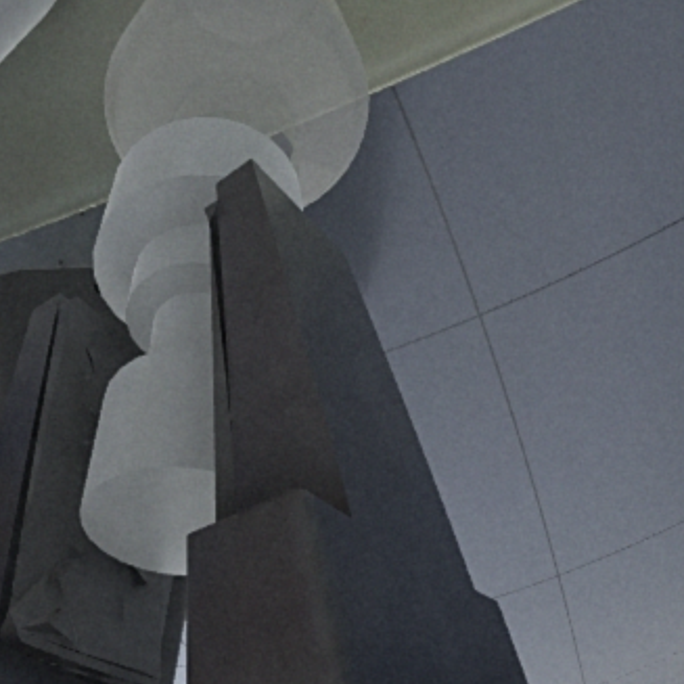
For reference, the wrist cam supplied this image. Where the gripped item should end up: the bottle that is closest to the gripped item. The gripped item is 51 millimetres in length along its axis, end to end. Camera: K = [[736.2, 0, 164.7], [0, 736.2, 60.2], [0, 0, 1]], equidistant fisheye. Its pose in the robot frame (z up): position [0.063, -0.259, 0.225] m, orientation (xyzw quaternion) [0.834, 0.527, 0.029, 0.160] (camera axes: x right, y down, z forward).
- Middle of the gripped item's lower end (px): [206, 201]
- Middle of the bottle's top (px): [233, 136]
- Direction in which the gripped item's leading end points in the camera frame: [0.07, -0.37, 0.93]
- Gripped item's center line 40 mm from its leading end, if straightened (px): [172, 417]
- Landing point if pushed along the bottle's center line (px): [214, 145]
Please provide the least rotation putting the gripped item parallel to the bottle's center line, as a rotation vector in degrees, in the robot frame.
[1, -5, 0]
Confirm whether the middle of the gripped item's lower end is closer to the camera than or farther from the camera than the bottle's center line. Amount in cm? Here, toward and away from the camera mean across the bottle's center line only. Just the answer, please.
Farther, 0.18 cm
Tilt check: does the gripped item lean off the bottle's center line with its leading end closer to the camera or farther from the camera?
Closer
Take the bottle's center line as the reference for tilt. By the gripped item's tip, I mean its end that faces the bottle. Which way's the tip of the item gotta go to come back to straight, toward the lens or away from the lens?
Away
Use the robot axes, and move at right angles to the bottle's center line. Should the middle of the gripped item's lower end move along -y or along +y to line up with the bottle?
+y
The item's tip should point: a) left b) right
b
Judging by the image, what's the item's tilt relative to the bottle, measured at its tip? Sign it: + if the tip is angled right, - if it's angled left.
-3°
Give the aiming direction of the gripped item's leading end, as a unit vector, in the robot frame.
[-0.09, -0.01, -1.00]
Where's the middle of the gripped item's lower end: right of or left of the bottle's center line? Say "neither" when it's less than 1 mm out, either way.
Left
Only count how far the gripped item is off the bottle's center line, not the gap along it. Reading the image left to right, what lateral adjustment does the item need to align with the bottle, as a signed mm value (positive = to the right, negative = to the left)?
+2.8 mm
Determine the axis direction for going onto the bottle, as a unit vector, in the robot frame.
[0.00, 0.00, -1.00]
